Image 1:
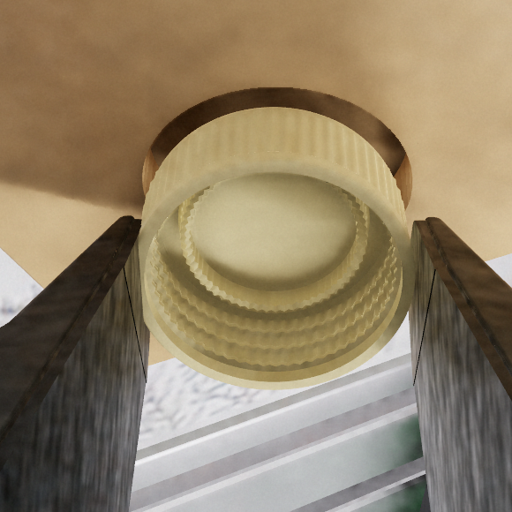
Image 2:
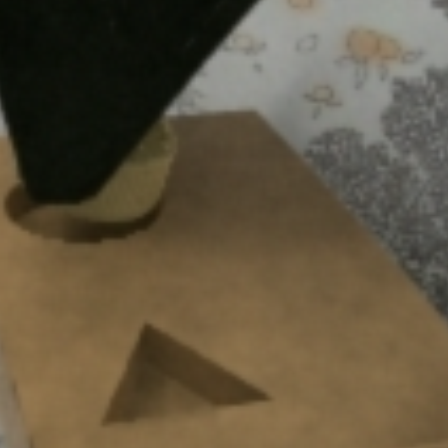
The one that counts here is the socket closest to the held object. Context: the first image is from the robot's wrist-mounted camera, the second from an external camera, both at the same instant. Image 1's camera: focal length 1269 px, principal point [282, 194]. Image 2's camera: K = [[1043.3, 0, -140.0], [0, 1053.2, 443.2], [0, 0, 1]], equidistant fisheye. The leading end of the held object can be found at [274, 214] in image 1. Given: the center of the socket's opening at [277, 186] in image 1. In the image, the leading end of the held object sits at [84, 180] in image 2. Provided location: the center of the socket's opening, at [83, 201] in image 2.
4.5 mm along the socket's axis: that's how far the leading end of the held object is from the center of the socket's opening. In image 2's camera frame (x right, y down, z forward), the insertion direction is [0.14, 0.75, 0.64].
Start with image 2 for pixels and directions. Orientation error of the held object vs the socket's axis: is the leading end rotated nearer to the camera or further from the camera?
Further
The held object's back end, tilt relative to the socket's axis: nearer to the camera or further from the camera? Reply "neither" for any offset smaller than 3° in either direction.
Nearer
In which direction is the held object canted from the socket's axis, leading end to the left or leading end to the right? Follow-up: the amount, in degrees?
Left, 15°
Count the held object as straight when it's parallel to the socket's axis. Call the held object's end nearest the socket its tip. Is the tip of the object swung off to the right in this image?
No.
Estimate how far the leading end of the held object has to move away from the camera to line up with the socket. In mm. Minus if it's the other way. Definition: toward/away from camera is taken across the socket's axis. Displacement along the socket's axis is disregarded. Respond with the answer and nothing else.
-0.3
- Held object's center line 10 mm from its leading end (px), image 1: [273, 263]
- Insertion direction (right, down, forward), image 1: [0.01, -0.73, 0.68]
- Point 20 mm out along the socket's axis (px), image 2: [80, 108]
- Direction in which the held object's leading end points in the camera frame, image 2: [-0.10, 0.67, 0.73]
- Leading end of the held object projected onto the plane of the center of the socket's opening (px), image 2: [85, 201]
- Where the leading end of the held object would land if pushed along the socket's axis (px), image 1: [274, 185]
